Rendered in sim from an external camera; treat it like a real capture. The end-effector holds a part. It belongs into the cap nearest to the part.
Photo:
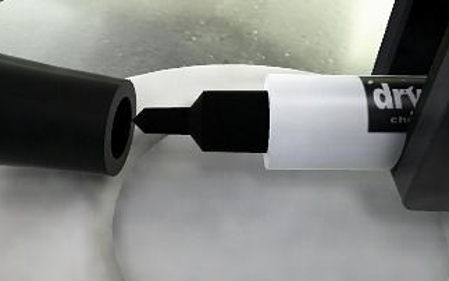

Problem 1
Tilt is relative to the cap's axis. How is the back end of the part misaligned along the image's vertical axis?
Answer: Tilted up

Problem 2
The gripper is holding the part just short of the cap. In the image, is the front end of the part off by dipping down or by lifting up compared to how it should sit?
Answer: down

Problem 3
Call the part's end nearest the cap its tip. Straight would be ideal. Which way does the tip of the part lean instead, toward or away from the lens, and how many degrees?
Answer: Toward the lens, 4°

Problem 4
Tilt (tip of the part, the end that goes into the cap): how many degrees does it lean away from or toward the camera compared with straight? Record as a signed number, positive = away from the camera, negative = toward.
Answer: -4°

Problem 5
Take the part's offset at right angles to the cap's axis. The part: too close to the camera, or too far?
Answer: Too close

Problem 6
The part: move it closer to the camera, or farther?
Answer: Farther
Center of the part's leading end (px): (131, 120)
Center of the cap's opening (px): (121, 127)
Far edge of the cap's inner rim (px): (130, 128)
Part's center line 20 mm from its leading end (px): (260, 121)
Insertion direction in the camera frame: [-0.99, -0.15, -0.02]
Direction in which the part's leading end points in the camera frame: [-1.00, -0.01, -0.10]
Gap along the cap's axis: 3.0 mm
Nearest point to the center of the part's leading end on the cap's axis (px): (139, 130)
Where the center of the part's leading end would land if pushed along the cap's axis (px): (112, 117)
